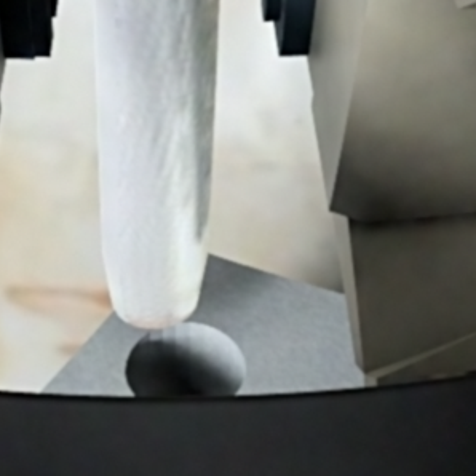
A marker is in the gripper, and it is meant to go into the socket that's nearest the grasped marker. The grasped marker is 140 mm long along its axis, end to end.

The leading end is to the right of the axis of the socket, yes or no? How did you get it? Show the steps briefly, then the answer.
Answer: Leading end at (153, 301), socket at (183, 366)
Gap along the axis ≈ 7.8 mm
Pushed straight in, it lands at (154, 333)
Its miss has a component of 29.6 px to the left
Scale that way ≈ 6.71 px/mm
Offset = 29.6 / 6.71 = 4.4 mm
Final answer: no
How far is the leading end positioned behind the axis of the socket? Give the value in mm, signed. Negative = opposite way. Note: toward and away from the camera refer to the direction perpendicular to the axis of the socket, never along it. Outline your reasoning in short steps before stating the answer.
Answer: Leading end at (153, 301), socket at (183, 366)
Gap along the axis ≈ 7.8 mm
Pushed straight in, it lands at (154, 333)
Its miss has a component of 32.9 px away from the viewer
Scale that way ≈ 4.77 px/mm
Offset = 32.9 / 4.77 = 6.9 mm
Final answer: 6.9
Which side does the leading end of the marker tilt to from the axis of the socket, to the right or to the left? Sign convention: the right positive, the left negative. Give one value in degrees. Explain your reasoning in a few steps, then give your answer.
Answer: Leading end at (153, 301)
50 mm back along its center line: (153, 23)
If it were straight, that would be at (147, 21)
The difference has a component of 6.9 px to the right
At about 8.26 px/mm, that's 6.9 / 8.26 = 0.8 mm
Its tail end leans asin(0.8 / 50) = 1° that way, so its leading end points to the left
Final answer: -1
